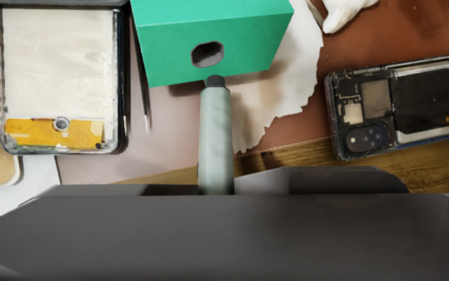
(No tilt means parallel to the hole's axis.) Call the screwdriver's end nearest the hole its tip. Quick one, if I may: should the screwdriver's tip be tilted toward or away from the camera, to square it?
Toward

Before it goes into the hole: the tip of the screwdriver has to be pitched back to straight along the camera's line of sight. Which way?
Toward the lens

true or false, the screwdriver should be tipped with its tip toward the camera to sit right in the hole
true

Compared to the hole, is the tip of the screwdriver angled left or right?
Right.

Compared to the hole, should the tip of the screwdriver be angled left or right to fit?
Left.

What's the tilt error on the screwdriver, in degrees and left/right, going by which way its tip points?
14° right

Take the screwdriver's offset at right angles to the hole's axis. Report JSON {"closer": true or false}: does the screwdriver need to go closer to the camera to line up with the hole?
{"closer": true}

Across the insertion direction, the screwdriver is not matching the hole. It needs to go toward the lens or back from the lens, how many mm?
Toward the lens, 9 mm.

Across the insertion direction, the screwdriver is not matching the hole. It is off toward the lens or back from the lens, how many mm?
Back from the lens, 9 mm.
